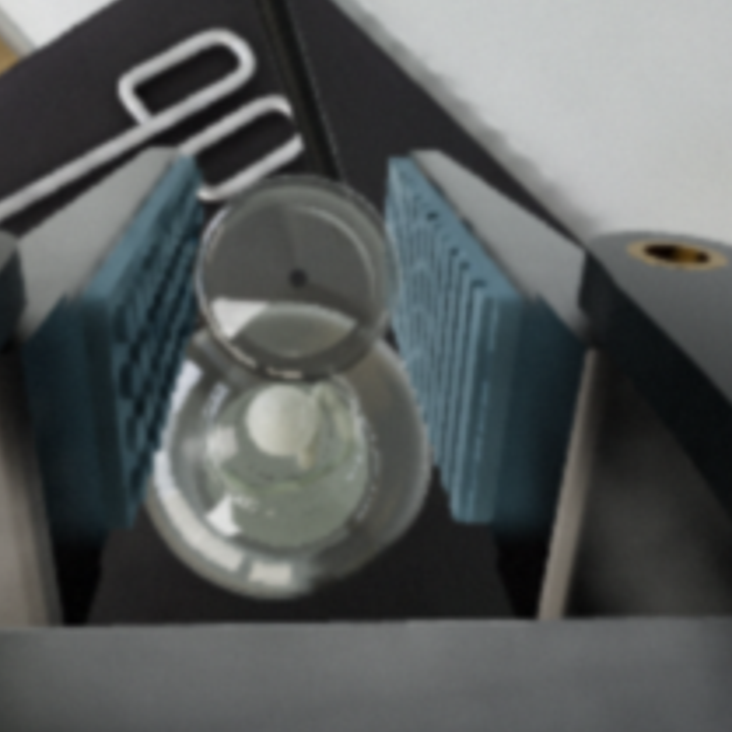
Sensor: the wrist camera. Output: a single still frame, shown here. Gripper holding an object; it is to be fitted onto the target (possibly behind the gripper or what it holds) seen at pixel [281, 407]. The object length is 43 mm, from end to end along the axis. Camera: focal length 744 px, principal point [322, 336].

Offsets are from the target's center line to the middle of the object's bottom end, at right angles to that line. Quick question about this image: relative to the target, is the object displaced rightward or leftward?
It's displaced rightward.

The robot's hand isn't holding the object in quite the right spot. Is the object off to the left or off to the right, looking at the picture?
It's off to the right.

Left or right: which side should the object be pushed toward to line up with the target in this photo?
left

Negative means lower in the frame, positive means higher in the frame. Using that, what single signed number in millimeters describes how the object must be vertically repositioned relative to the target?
-9.8 mm

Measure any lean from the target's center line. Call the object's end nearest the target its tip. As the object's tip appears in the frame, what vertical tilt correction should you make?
Tip tilted down

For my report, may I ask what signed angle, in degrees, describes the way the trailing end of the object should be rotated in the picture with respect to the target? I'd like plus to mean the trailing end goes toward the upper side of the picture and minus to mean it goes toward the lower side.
+19°

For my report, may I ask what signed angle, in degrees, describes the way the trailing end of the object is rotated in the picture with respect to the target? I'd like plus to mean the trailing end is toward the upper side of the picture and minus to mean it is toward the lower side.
-19°
